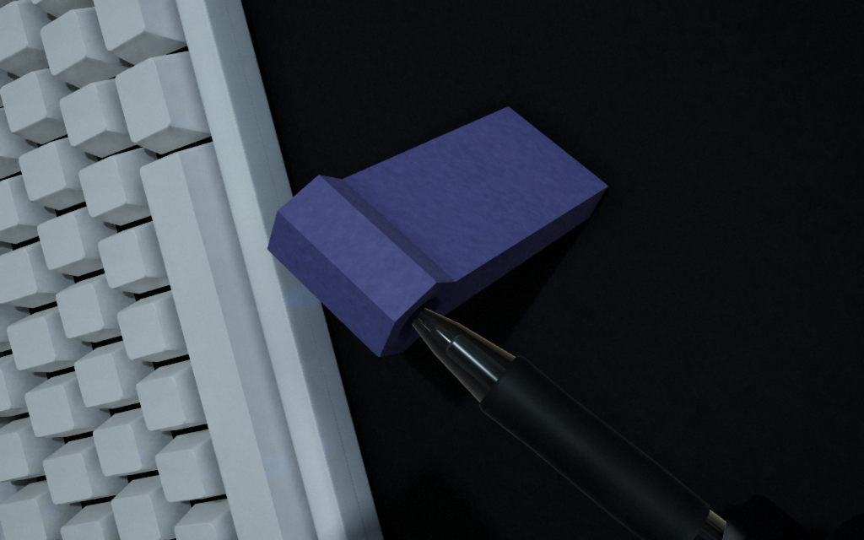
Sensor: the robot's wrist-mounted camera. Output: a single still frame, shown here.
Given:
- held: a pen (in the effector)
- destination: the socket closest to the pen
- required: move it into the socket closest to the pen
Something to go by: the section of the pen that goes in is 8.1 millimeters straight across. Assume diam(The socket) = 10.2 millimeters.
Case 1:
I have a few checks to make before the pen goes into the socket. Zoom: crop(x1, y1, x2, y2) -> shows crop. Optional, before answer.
crop(350, 260, 590, 500)
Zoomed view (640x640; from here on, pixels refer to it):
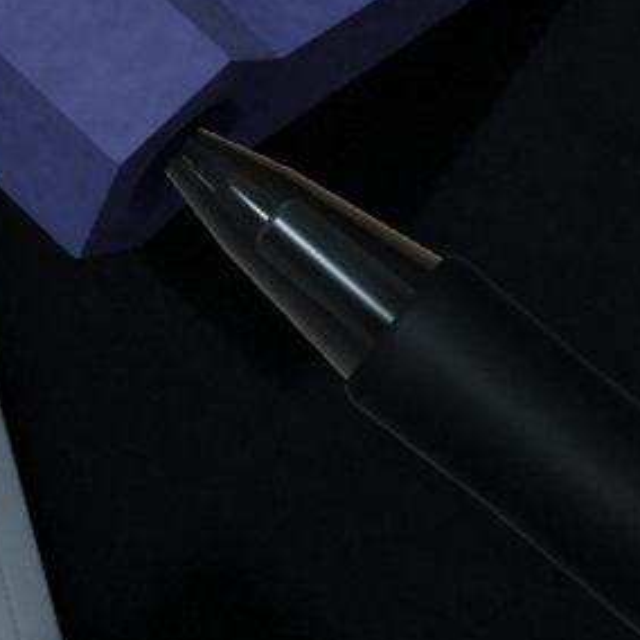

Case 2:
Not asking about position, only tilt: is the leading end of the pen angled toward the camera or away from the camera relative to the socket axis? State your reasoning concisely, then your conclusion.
If it were straight, the pen would be seen about 73° from end-on
It's seen about 82° from end-on
Its tail end leans 82 - 73 = 9° away from the camera, so its leading end points toward the camera
Answer: Toward

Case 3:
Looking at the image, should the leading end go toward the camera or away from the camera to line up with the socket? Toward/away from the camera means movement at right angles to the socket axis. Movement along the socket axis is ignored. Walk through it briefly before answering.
Leading end at [183, 150], socket at [184, 157]
Gap along the axis ≈ 1.1 mm
Pushed straight in, it lands at [171, 139]
Its miss has a component of 21.8 px toward the camera
Scale that way ≈ 4.47 px/mm
Offset = 21.8 / 4.47 = 4.9 mm
Answer: Away

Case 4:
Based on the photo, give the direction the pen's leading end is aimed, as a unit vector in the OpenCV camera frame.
[-0.78, -0.61, 0.16]

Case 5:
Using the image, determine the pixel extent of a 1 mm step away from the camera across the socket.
4.3

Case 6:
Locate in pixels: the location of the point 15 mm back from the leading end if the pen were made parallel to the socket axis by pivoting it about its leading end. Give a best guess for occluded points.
[355, 310]
